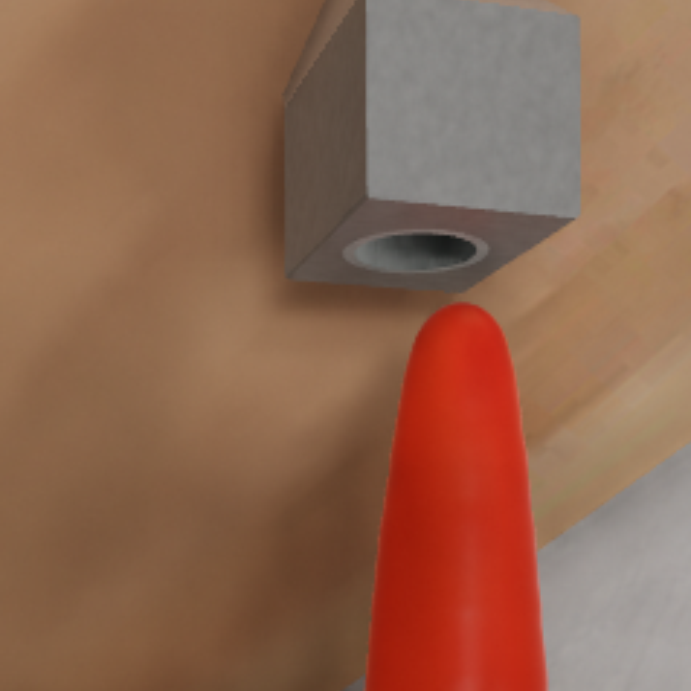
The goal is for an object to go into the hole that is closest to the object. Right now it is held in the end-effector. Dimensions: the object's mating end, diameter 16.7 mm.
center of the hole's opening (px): (415, 252)
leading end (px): (459, 303)
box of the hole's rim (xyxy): [355, 233, 477, 270]
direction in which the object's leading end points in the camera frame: [-0.02, -1.00, -0.02]
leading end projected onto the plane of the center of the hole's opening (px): (459, 248)
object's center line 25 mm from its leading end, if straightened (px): (460, 464)
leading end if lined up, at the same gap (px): (416, 307)
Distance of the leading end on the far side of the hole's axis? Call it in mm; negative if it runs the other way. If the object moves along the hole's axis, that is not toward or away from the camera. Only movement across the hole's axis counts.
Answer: -1
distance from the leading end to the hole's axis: 7 mm
